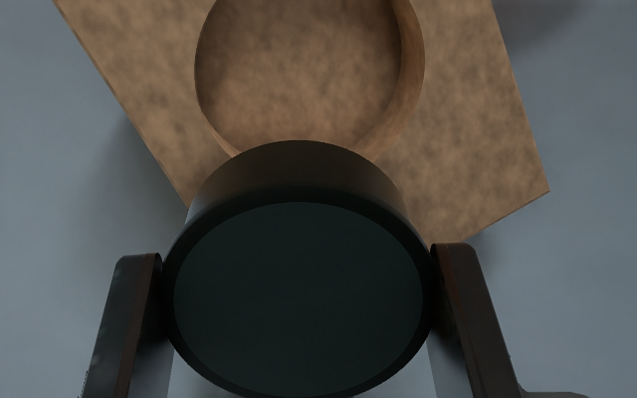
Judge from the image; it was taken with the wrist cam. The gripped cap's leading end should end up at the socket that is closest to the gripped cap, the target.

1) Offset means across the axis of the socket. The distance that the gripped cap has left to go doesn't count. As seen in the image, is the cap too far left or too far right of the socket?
Too far left
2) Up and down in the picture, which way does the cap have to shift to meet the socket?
Up
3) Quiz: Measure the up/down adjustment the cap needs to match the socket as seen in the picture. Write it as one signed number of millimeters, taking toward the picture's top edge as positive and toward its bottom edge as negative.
+30.9 mm
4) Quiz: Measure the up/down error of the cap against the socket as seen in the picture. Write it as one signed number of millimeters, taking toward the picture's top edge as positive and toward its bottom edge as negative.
-30.9 mm
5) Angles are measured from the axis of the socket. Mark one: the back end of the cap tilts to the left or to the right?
left
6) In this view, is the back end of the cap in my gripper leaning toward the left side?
Yes
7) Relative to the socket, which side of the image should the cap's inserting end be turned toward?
Left
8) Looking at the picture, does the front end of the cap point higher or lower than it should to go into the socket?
higher
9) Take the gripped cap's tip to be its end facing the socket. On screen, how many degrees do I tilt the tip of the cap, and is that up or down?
7°, down
